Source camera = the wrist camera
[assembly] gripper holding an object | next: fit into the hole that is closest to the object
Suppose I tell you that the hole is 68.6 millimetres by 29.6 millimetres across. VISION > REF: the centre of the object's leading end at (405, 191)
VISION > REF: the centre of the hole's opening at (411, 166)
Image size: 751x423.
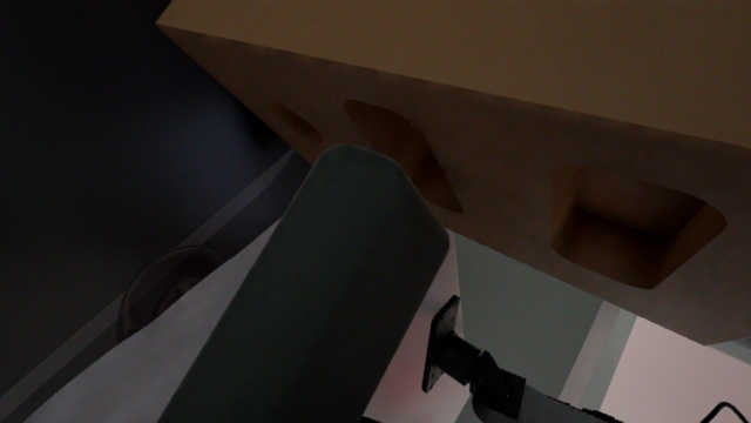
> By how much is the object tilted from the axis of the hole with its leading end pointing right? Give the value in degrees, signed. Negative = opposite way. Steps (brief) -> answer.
Leading end at (405, 191)
50 mm back along its center line: (328, 328)
If it were straight, that would be at (324, 326)
The difference has a component of 3.9 px right
At about 3.23 px/mm, that's 3.9 / 3.23 = 1.2 mm
Its rear end leans asin(1.2 / 50) = 1° that way, so its leading end points left
So: -1

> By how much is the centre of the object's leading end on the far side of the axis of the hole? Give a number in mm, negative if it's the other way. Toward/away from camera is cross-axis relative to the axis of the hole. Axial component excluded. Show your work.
Leading end at (405, 191), hole at (411, 166)
Gap along the axis ≈ 9.9 mm
Pushed straight in, it lands at (419, 166)
Its miss has a component of 4.5 px towards the camera
Scale that way ≈ 0.89 px/mm
Offset = 4.5 / 0.89 = 5.1 mm
So: -5.1

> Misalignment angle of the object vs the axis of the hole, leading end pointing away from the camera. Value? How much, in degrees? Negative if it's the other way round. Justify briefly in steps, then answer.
If it were straight, the object would be seen about 77° from end-on
It's seen about 76° from end-on
Its rear end leans 77 - 76 = 1° towards the camera, so its leading end points away from the camera
So: 1
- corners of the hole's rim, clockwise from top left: (332, 93), (415, 116), (467, 218), (408, 193)
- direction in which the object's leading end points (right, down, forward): [0.49, -0.86, 0.15]
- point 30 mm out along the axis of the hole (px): (366, 240)
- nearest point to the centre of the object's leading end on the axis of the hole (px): (396, 190)
